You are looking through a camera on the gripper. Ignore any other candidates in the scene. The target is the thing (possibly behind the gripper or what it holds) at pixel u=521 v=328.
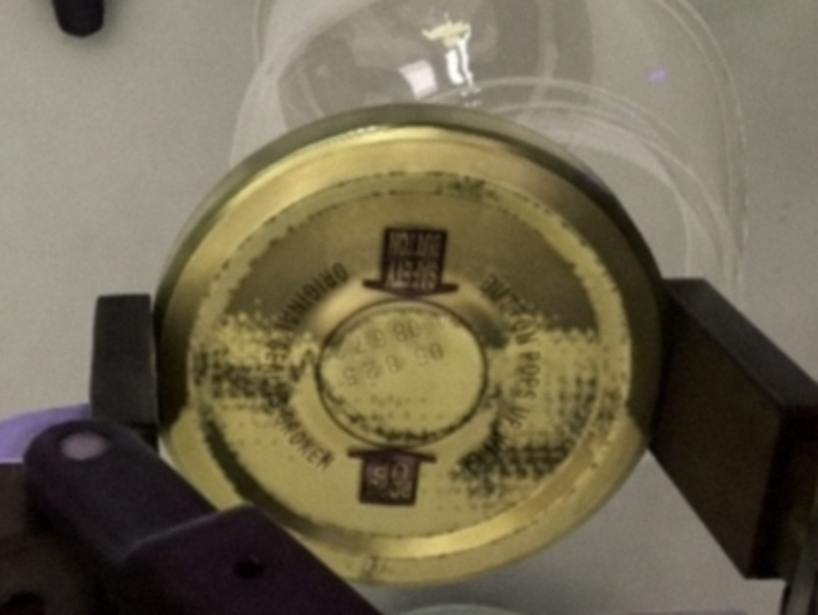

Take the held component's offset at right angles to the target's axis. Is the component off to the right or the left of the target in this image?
The left
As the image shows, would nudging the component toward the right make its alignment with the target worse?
No
